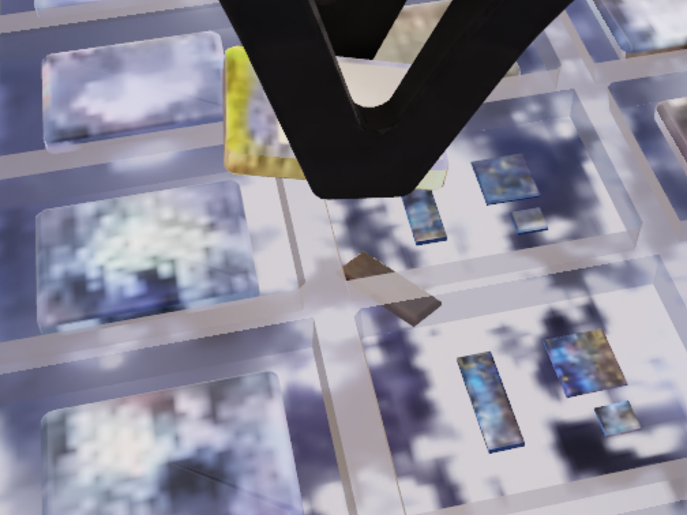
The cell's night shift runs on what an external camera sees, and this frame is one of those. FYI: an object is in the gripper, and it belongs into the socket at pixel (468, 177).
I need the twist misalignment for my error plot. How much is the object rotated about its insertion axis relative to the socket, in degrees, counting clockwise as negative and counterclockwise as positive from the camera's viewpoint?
-6°
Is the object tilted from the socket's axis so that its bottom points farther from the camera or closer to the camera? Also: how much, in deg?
Closer, 1 deg
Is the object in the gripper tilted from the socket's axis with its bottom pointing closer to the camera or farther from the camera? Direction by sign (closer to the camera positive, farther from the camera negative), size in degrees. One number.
1
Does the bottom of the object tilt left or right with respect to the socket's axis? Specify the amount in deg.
Left, 13 deg
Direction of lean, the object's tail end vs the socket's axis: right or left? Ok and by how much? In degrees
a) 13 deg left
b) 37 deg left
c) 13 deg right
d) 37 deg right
c
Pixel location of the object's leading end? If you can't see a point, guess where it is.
(329, 130)
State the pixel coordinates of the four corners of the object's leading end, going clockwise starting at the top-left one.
(221, 69), (423, 89), (444, 194), (223, 176)
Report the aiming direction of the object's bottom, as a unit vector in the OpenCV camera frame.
[-0.22, 0.75, 0.63]
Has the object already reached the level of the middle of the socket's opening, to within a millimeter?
No
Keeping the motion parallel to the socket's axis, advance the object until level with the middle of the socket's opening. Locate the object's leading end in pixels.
(335, 188)
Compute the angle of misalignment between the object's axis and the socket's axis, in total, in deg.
13 deg
